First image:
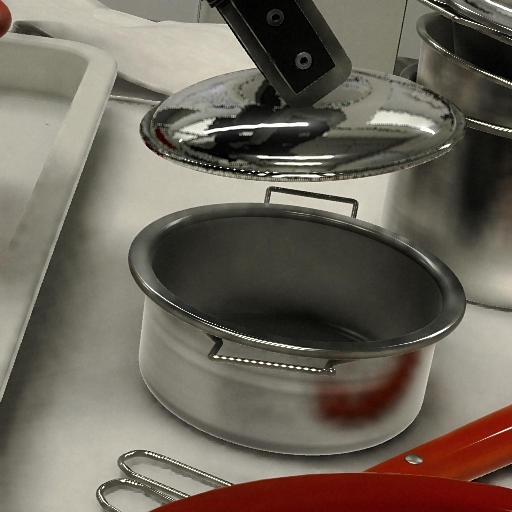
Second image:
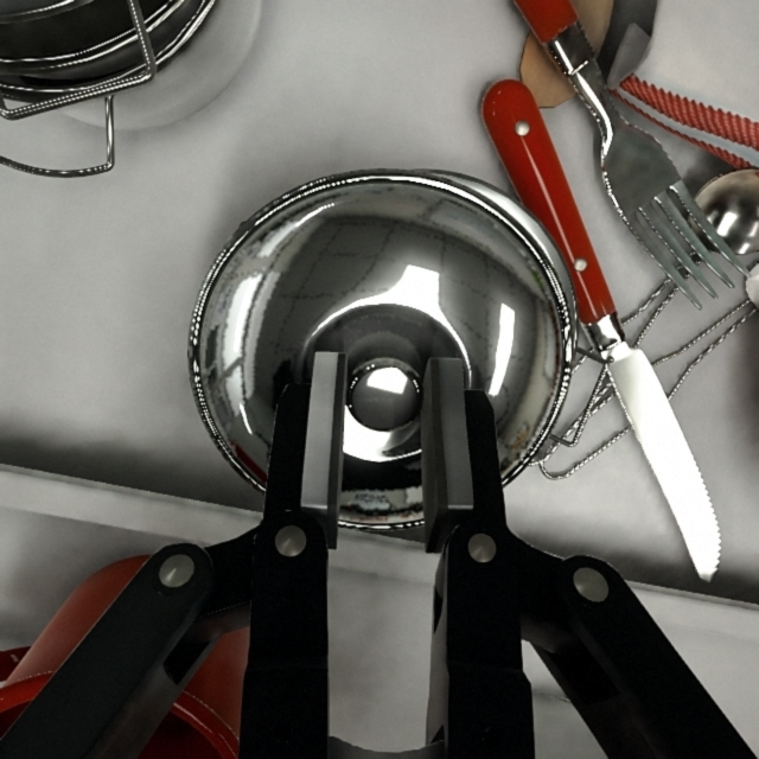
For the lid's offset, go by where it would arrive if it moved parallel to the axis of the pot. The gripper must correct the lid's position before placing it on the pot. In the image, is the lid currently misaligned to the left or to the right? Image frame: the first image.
To the left

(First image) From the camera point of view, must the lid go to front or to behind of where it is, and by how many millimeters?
To front, 14.1 mm

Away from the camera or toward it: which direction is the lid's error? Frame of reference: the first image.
Away from the camera.

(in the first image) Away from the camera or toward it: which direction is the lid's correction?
Toward the camera.

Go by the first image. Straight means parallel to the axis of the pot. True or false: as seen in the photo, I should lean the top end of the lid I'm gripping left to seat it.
False

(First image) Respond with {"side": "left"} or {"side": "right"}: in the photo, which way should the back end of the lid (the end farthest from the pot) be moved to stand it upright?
{"side": "right"}

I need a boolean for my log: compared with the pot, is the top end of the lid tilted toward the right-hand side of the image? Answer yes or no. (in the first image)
no
